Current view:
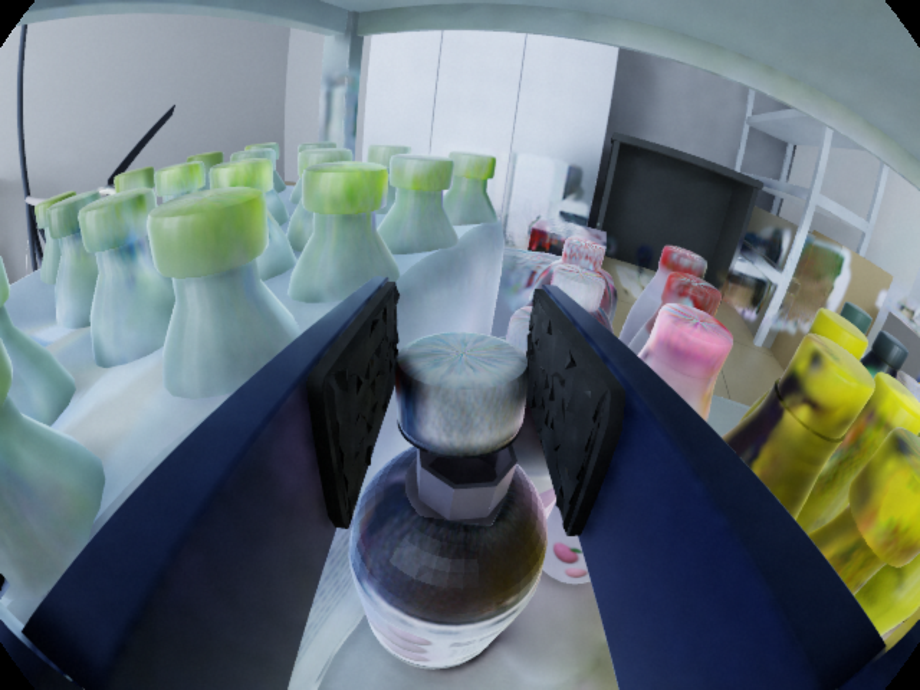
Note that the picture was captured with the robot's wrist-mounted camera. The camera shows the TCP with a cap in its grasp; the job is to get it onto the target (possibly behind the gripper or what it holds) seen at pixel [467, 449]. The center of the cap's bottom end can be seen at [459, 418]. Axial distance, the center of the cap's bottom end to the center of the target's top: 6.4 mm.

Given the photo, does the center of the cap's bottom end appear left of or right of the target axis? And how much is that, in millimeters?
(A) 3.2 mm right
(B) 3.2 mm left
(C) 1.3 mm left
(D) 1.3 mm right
B

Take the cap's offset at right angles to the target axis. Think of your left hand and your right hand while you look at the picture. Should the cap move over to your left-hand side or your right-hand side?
It should move over to the right-hand side.

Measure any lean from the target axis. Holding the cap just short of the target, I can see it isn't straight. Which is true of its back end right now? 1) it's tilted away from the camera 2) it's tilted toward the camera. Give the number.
1

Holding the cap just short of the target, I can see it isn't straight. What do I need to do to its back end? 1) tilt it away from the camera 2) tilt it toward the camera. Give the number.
2

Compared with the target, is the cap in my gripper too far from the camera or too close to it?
It's too far from the camera.

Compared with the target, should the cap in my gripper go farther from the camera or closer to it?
It should go closer to the camera.

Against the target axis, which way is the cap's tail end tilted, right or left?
left

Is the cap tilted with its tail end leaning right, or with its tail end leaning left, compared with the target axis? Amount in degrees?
left, 6°

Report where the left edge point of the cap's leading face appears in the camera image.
[399, 412]

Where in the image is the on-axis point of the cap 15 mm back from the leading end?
[461, 366]

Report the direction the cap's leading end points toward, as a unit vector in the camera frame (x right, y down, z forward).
[-0.03, 0.91, 0.40]

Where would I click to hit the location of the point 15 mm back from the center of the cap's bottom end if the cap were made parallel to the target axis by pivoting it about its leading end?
[466, 371]

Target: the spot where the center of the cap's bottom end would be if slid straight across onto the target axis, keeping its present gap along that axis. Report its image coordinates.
[470, 432]
